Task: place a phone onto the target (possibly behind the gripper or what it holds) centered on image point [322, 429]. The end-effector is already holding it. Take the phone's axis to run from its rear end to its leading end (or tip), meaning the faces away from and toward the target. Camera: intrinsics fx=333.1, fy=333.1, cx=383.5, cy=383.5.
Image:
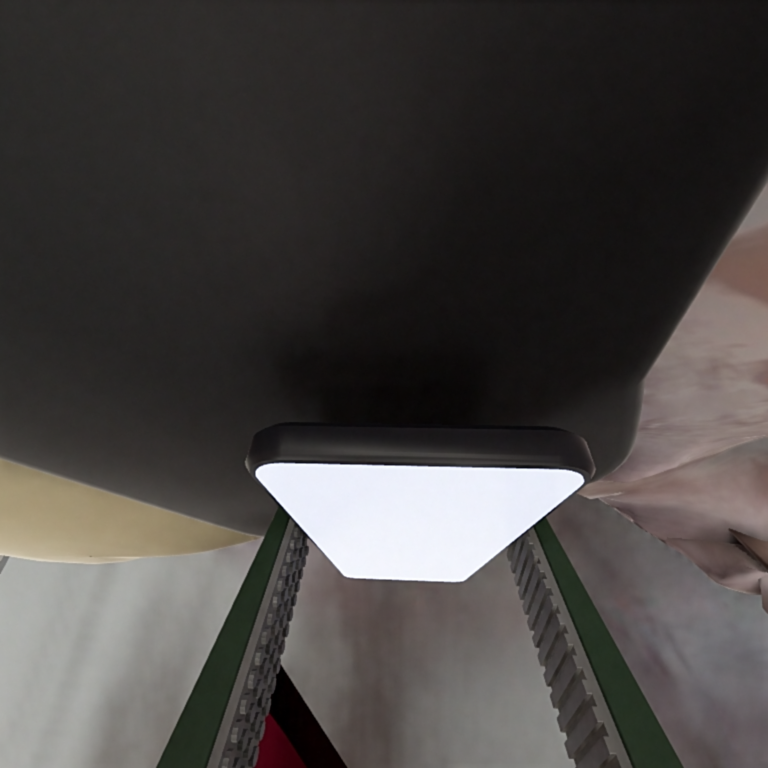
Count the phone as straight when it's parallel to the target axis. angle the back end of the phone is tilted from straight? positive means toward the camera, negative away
-1.7°
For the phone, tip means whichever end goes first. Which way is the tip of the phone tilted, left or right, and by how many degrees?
Right, 3.3 degrees
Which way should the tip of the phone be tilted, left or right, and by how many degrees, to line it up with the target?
Left, 3.3 degrees
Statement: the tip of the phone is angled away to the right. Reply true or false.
true
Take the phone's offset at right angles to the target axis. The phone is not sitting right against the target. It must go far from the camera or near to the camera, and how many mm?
Near to the camera, by 12 mm.
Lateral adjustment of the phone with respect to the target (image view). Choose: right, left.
Left
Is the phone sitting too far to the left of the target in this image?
No
